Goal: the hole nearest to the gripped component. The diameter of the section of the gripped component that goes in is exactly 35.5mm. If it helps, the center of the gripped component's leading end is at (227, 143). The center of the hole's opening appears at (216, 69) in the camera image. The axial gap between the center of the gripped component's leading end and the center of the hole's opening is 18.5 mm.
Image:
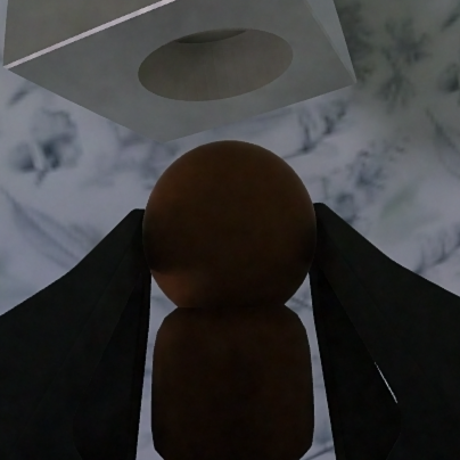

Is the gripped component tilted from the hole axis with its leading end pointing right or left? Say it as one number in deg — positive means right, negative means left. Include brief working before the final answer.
Leading end at (227, 143)
50 mm back along its center line: (232, 377)
If it were straight, that would be at (263, 375)
The difference has a component of 31.3 px left
At about 5.12 px/mm, that's 31.3 / 5.12 = 6.1 mm
Its rear end leans asin(6.1 / 50) = 7° that way, so its leading end points right
Answer: +7
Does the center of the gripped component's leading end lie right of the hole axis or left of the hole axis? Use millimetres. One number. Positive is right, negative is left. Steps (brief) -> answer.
Leading end at (227, 143), hole at (216, 69)
Gap along the axis ≈ 18.5 mm
Pushed straight in, it lands at (215, 67)
Its miss has a component of 0.6 px left
Scale that way ≈ 4.32 px/mm
Offset = 0.6 / 4.32 = 0.1 mm
Answer: -0.1
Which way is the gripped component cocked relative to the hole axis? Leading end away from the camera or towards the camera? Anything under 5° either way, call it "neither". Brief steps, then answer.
If it were straight, the gripped component would be seen about 72° from end-on
It's seen about 74° from end-on
Its rear end leans 74 - 72 = 2° away from the camera, so its leading end points towards the camera
Answer: neither
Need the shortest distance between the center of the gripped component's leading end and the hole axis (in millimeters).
0.9 mm
